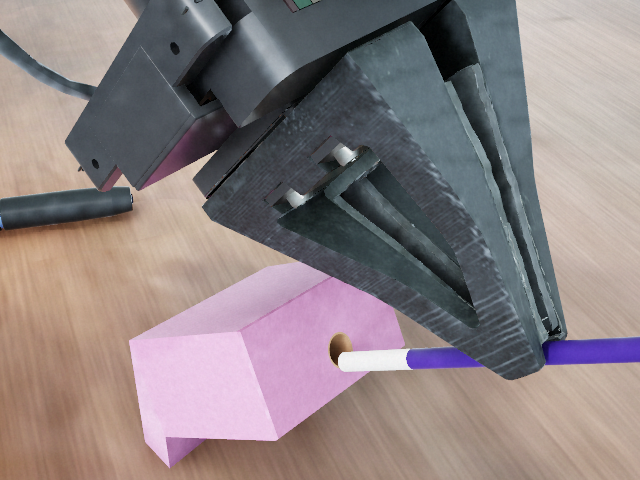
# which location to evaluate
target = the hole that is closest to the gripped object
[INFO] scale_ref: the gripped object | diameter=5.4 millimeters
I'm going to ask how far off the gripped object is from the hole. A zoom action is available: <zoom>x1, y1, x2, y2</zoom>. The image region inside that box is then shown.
<zoom>300, 310, 410, 420</zoom>
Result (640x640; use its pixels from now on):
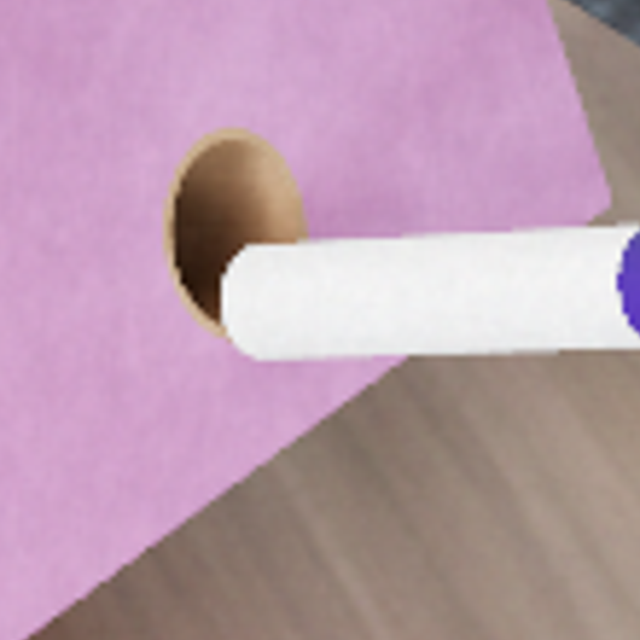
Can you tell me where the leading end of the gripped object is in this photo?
[263, 302]
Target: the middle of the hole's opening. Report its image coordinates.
[236, 234]
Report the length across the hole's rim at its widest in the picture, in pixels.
190
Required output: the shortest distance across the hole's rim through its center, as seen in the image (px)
127
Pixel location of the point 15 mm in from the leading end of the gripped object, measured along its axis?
[484, 292]
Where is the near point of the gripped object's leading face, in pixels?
[221, 304]
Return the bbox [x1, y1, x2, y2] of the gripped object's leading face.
[221, 245, 304, 358]
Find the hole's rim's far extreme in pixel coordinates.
[299, 231]
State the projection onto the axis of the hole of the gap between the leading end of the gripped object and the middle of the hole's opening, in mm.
1
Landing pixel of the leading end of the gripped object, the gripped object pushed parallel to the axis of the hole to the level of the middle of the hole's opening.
[248, 302]
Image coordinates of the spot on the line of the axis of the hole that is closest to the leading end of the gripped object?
[251, 233]
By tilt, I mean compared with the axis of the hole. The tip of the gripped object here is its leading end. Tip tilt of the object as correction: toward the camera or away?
As correction, the tip should be tilted 5° toward the camera.
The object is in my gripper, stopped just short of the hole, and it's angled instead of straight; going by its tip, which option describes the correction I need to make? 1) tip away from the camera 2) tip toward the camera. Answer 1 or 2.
2
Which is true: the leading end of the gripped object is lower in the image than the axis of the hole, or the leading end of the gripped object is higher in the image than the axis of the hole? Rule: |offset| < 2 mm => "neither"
lower
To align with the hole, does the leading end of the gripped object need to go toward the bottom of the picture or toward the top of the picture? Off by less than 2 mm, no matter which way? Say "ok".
up
